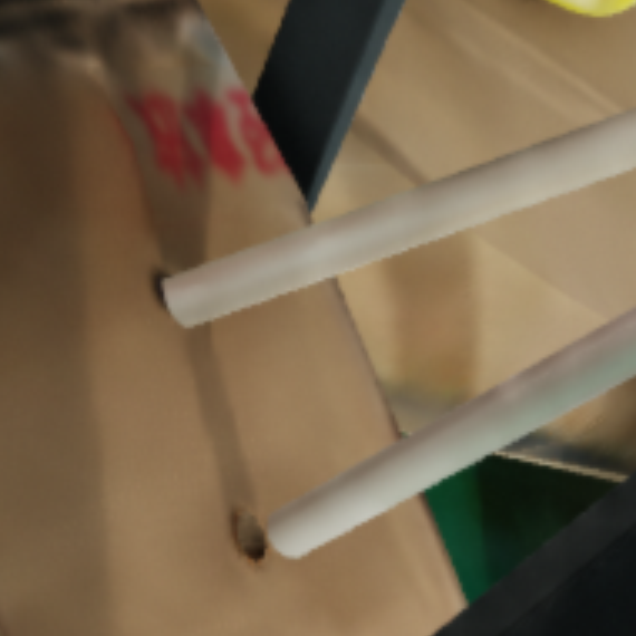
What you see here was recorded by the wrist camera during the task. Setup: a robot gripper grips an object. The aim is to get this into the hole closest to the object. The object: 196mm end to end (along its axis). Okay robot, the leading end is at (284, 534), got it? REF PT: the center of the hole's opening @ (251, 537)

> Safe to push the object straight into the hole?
No. Tilt the object's tail end 7° toward the bottom of the picture and 21° further from the camera, pivoting on its leading end. Move the object 0.8 mm toward the top of the picture and 1.9 mm further from the camera. Then guide it straight in.
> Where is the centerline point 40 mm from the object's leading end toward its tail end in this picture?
(582, 370)
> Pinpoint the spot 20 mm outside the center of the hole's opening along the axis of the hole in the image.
(444, 471)
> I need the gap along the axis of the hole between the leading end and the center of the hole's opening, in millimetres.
4.3 mm
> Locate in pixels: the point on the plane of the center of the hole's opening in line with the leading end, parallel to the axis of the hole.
(243, 548)
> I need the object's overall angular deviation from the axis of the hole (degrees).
22°
